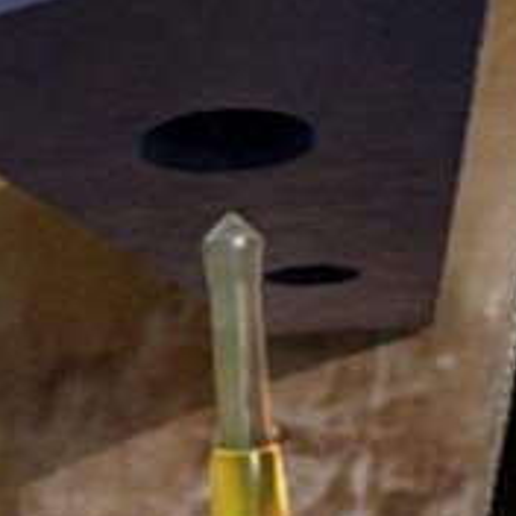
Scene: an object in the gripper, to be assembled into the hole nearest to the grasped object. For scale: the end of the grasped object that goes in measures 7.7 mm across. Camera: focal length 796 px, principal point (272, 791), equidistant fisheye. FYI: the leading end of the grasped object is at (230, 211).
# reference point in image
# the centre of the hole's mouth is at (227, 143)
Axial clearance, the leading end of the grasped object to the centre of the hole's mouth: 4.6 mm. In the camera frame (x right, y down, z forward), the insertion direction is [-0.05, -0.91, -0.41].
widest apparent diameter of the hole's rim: 183 px
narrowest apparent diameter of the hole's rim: 64 px
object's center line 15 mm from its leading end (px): (242, 404)
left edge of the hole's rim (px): (136, 151)
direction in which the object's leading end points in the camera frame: [-0.05, -0.84, -0.55]
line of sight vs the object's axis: 81°
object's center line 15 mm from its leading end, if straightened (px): (241, 404)
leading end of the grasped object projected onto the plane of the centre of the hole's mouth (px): (227, 157)
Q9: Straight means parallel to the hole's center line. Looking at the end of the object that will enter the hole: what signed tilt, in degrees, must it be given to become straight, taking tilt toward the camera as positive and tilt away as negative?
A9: -9°
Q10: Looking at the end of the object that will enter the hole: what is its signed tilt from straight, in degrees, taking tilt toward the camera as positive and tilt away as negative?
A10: 9°
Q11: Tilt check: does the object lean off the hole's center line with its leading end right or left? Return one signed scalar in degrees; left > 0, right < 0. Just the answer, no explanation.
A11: 0
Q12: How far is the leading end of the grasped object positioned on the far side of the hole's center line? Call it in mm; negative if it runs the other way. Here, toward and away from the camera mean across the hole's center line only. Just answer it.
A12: 2.8
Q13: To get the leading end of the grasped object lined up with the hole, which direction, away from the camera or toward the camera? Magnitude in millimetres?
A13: toward, 2.8 mm
